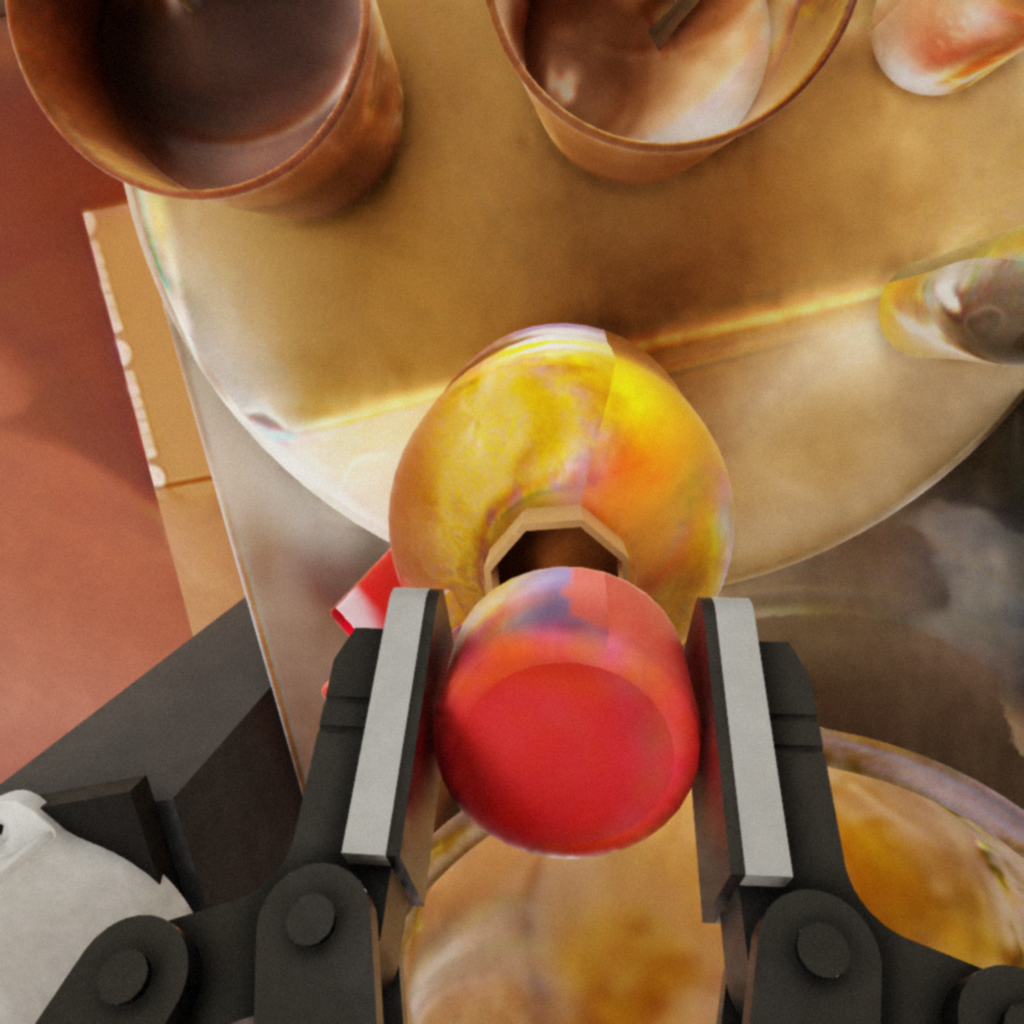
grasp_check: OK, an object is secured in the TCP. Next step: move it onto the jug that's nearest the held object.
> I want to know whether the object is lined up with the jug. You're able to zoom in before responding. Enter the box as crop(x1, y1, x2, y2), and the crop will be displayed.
crop(320, 480, 760, 920)
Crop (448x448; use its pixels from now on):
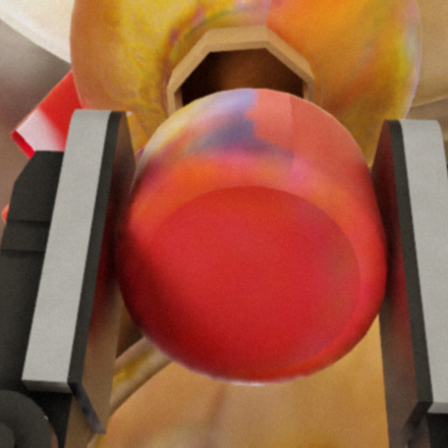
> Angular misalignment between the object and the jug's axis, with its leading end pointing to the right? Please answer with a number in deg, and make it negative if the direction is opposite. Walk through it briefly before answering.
Leading end at (252, 194)
20 mm back along its center line: (250, 272)
If it were straight, that would be at (253, 251)
The difference has a component of 2.6 px to the left
At about 7.78 px/mm, that's 2.6 / 7.78 = 0.3 mm
Its rear end leans asin(0.3 / 20) = 1° that way, so its leading end points to the right
Final answer: 1
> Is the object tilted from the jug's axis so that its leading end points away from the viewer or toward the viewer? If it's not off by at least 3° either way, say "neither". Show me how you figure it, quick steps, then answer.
Leading end at (252, 194)
20 mm back along its center line: (250, 272)
If it were straight, that would be at (253, 251)
The difference has a component of 22.0 px away from the viewer
At about 7.25 px/mm, that's 22.0 / 7.25 = 3.0 mm
Its rear end leans asin(3.0 / 20) = 9° that way, so its leading end points toward the viewer
Final answer: toward
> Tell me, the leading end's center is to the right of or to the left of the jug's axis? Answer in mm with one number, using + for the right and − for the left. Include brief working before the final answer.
Leading end at (252, 194), jug at (242, 115)
Gap along the axis ≈ 34.4 mm
Pushed straight on, it lands at (250, 127)
Its miss has a component of 7.8 px to the right
Scale that way ≈ 5.25 px/mm
Offset = 7.8 / 5.25 = 1.5 mm
Final answer: 1.5
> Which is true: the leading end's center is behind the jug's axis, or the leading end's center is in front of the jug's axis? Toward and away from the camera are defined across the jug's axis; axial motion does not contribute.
behind
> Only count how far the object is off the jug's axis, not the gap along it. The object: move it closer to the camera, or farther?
Closer
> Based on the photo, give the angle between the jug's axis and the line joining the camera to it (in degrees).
16°
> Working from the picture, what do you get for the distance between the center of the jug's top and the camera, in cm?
16.3 cm
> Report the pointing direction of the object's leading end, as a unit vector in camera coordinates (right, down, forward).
[0.07, -0.33, 0.94]
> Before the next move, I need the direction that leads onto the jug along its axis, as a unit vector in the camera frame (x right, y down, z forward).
[0.06, -0.18, 0.98]
